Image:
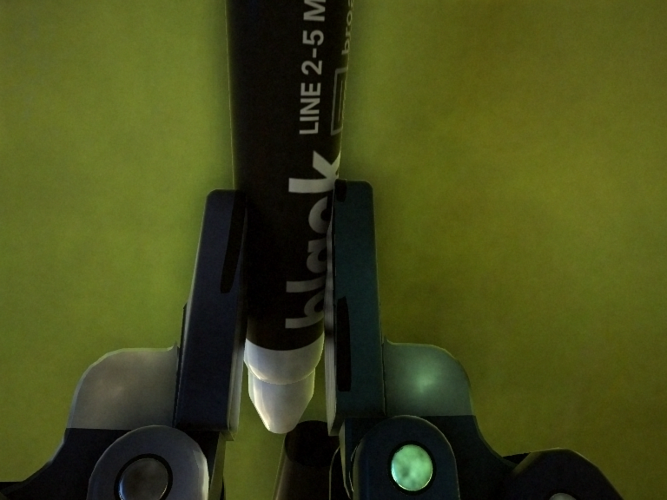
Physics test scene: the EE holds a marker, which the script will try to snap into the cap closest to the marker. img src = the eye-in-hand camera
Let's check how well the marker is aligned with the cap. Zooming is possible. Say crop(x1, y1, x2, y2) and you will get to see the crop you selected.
crop(160, 200, 460, 500)
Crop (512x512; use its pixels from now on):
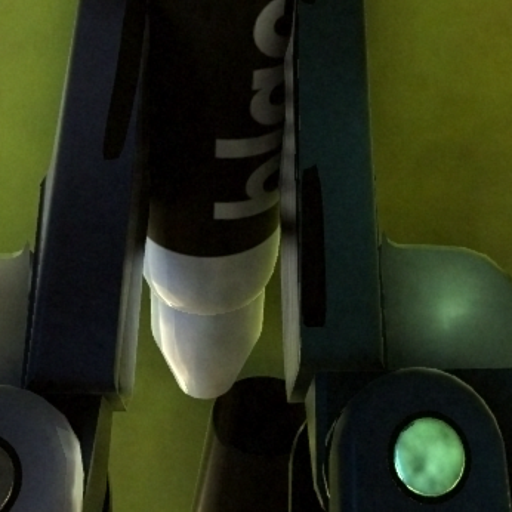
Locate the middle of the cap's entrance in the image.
(265, 415)
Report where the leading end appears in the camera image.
(206, 374)
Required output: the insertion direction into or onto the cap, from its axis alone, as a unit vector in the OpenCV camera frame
[-0.11, 0.93, 0.35]
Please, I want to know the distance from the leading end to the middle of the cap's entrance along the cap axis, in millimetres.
5.1 mm
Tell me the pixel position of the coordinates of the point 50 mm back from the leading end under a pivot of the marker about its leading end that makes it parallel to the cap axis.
(237, 25)
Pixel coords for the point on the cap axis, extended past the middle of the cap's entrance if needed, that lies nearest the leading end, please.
(269, 386)
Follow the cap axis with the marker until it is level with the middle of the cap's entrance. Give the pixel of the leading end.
(203, 403)
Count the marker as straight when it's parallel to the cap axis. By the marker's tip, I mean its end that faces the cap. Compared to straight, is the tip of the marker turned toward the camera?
No
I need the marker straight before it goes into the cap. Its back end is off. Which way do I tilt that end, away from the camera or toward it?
Away from the camera.
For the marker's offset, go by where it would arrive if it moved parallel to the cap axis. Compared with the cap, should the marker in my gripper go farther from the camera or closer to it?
It should go closer to the camera.
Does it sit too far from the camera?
Yes.
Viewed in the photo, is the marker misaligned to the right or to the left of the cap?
Left
